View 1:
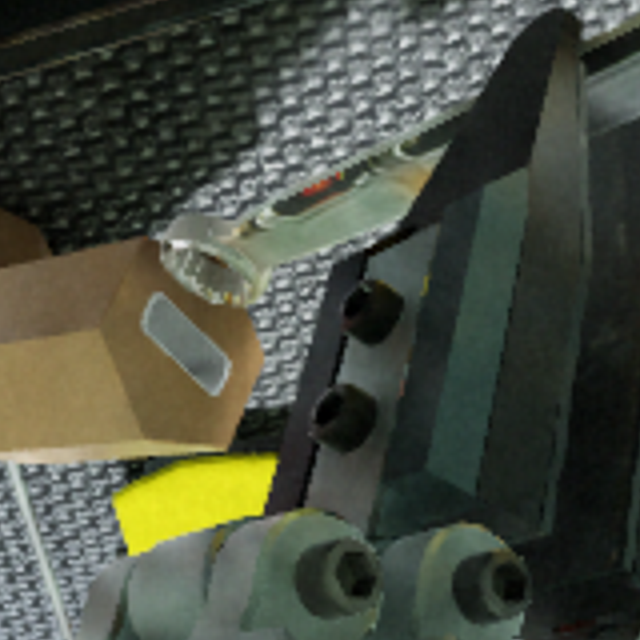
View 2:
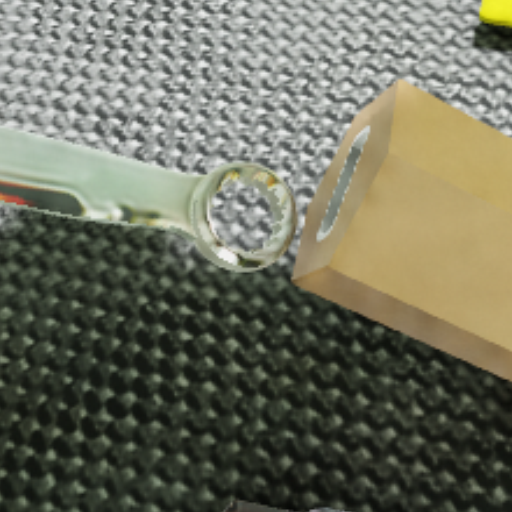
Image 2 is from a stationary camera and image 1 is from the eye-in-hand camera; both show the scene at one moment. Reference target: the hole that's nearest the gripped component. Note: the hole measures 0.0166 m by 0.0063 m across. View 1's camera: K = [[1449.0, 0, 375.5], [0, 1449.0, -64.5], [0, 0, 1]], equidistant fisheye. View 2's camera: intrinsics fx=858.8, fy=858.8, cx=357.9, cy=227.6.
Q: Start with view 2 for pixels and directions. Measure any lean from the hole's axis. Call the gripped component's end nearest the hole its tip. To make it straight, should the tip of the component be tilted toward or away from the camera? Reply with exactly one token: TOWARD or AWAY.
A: TOWARD
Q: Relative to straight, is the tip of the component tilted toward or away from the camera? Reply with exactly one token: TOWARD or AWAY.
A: AWAY
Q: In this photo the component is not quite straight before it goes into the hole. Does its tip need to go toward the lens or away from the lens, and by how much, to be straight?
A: Toward the lens, 10°
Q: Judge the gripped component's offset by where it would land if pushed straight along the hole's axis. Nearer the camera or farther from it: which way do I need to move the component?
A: Nearer the camera.
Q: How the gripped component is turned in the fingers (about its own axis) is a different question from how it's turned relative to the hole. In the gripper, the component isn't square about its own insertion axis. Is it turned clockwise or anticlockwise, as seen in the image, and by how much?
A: clockwise, 5°
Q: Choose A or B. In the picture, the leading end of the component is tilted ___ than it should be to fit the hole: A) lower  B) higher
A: B
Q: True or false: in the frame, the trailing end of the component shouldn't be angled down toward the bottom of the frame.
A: True
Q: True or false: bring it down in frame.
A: False
